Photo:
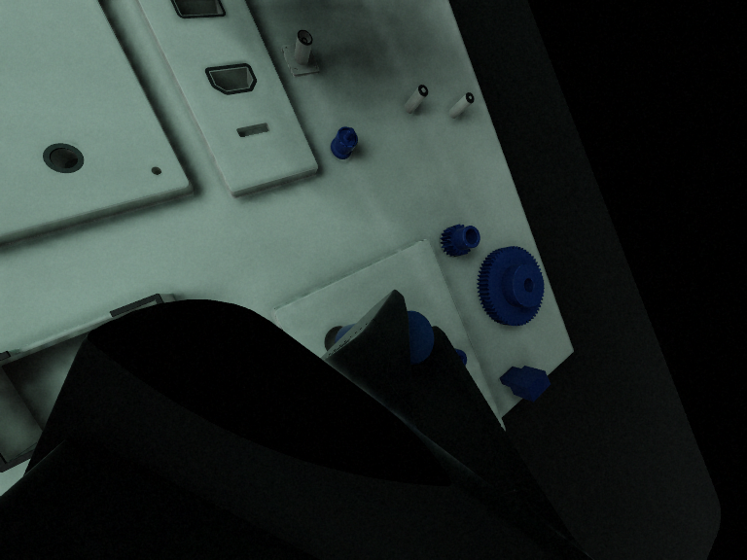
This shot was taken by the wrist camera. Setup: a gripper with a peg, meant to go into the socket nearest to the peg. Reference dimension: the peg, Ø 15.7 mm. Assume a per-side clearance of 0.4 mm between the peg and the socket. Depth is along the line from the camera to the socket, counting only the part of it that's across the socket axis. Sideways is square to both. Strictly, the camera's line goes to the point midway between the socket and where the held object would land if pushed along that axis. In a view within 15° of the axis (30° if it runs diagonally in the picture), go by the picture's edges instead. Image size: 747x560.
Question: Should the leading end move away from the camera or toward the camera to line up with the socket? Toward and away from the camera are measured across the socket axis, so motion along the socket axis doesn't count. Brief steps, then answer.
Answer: Leading end at (350, 342), socket at (339, 341)
Gap along the axis ≈ 31.4 mm
Pushed straight in, it lands at (333, 333)
Its miss has a component of 9.3 px toward the camera
Scale that way ≈ 1.72 px/mm
Offset = 9.3 / 1.72 = 5.4 mm
Answer: Away
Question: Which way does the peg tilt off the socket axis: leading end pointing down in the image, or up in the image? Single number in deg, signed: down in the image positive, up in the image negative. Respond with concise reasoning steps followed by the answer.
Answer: Leading end at (350, 342)
30 mm back along its center line: (383, 339)
If it were straight, that would be at (377, 355)
The difference has a component of 16.7 px up in the image
At about 2.89 px/mm, that's 16.7 / 2.89 = 5.8 mm
Its back end leans asin(5.8 / 30) = 11° that way, so its leading end points down in the image
Answer: 11
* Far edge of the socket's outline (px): (352, 347)
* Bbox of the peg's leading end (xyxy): [334, 324, 366, 360]
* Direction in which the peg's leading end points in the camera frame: [-0.45, 0.23, 0.86]
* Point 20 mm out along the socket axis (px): (350, 347)
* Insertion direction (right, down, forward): [-0.39, 0.05, 0.92]
